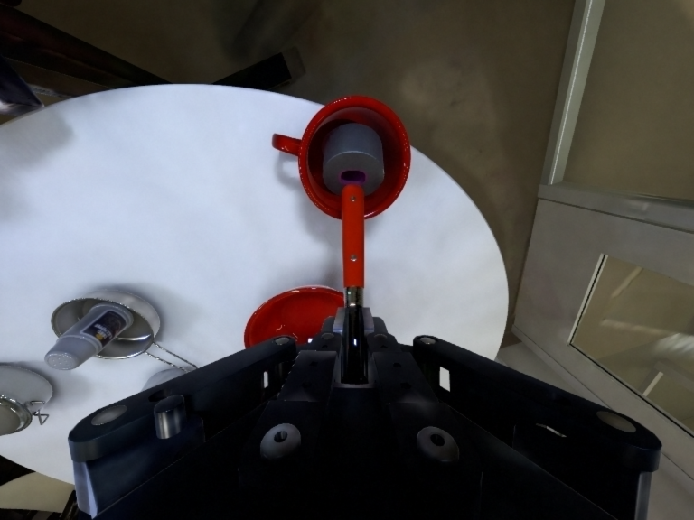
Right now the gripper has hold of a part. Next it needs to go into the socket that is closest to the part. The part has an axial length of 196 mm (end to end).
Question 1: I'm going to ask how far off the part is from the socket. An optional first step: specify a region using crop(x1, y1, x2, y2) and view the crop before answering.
crop(290, 150, 410, 270)
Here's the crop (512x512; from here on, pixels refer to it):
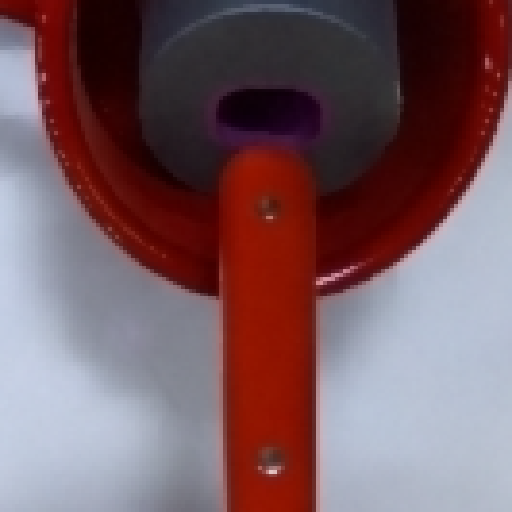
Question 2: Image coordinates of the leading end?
(266, 155)
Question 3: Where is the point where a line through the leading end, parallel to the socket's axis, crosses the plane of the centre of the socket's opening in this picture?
(266, 108)
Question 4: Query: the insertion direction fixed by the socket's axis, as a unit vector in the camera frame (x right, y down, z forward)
[0.01, -0.91, 0.41]
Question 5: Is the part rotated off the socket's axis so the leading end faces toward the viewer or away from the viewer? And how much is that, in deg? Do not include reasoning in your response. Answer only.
Away, 0.2°
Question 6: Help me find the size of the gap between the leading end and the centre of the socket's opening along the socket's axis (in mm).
12 mm
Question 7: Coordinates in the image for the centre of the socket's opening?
(268, 119)
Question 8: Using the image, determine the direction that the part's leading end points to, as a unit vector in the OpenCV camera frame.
[0.00, -0.91, 0.42]
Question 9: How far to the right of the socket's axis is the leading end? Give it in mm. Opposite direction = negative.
0
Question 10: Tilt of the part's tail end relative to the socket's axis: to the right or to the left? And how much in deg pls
Right, 0.7°
